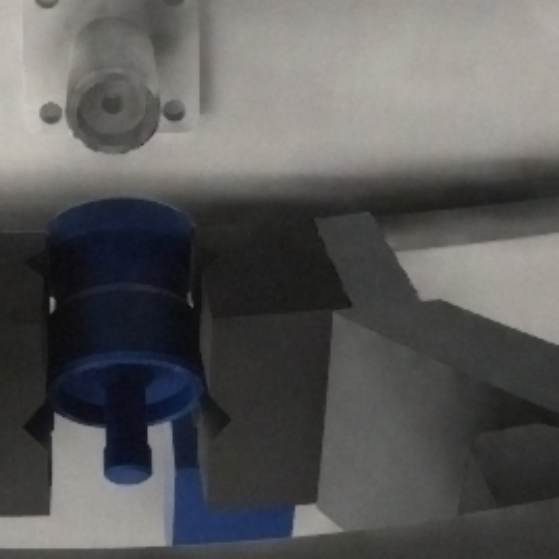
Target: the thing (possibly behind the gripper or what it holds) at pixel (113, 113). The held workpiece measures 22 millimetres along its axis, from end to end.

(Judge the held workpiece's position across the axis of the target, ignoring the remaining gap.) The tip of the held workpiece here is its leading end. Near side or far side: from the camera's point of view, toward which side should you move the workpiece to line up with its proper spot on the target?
Near side

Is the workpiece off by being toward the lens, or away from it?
Away from the lens, 8.8 mm.

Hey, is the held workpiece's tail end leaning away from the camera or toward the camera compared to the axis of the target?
away

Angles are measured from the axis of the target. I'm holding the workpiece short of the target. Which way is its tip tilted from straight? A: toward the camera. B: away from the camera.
A

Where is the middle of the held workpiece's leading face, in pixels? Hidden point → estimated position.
(118, 243)

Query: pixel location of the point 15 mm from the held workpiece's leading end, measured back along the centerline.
(125, 399)

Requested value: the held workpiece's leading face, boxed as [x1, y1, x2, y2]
[35, 193, 201, 287]

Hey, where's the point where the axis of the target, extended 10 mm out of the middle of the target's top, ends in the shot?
(114, 163)

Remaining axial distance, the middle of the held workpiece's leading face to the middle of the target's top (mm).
7.3 mm

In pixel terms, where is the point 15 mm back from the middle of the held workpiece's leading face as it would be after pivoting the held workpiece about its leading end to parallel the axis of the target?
(121, 344)

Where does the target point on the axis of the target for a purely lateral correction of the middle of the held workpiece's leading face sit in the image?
(113, 149)

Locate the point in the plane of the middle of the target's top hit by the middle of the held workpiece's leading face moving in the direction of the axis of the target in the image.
(117, 202)

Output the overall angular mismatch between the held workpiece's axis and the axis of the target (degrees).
24.4

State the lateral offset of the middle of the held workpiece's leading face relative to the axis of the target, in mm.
8.8
